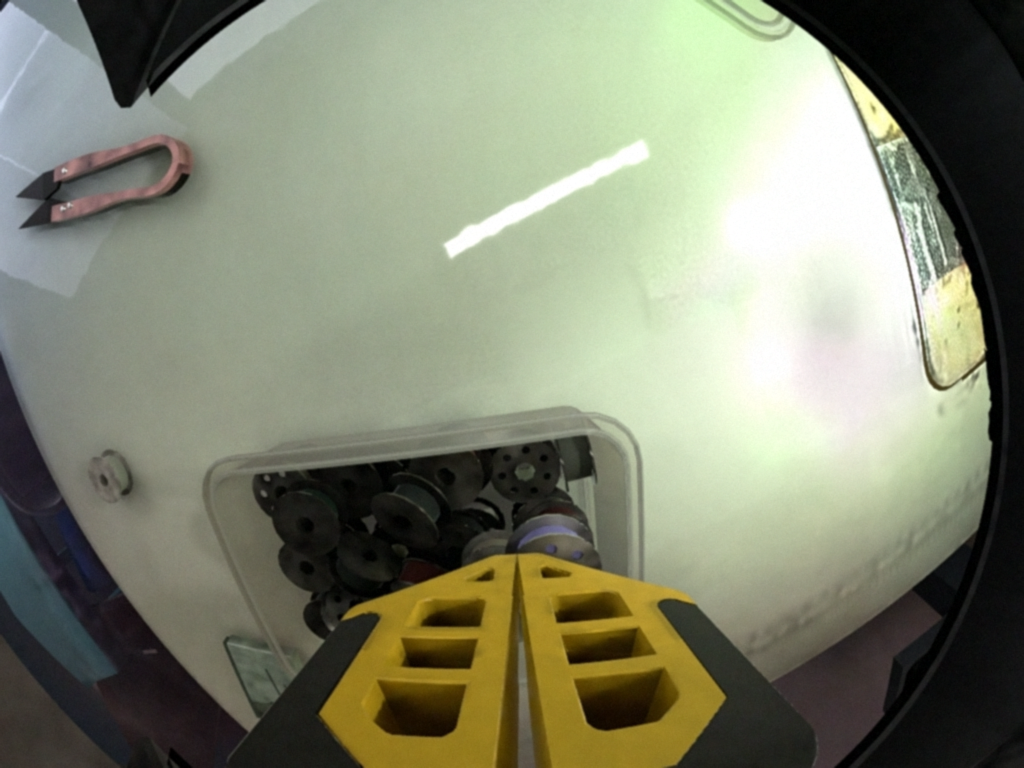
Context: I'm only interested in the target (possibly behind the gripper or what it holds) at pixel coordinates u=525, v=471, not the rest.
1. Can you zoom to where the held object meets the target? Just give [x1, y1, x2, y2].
[410, 440, 630, 660]
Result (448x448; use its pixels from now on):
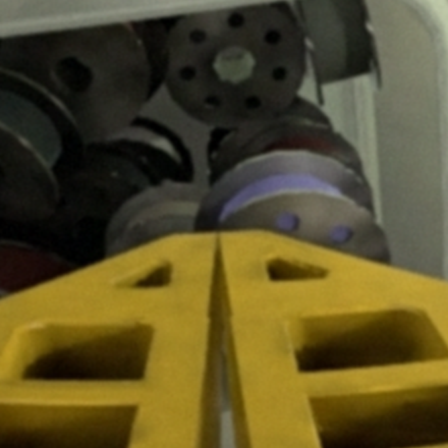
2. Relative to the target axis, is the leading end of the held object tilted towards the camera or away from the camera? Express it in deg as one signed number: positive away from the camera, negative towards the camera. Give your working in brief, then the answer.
Leading end at x=285, y=230
10 mm back along its center line: x=295, y=281
If it were straight, that would be at x=294, y=282
The difference has a component of 1.2 px towards the camera
At about 7.33 px/mm, that's 1.2 / 7.33 = 0.2 mm
Its tail end leans asin(0.2 / 10) = 1° that way, so its leading end points away from the camera
Answer: 1
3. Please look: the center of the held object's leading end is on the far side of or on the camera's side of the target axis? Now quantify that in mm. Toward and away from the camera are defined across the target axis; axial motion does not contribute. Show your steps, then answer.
Leading end at x=285, y=230, target at x=234, y=64
Gap along the axis ≈ 33.8 mm
Pushed straight on, it lands at x=261, y=100
Its miss has a component of 39.5 px away from the camera
Scale that way ≈ 6.2 px/mm
Offset = 39.5 / 6.2 = 6.4 mm
Answer: 6.4 mm to the far side
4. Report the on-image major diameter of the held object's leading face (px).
183
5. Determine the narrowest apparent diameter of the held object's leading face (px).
149
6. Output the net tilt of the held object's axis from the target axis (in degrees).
1
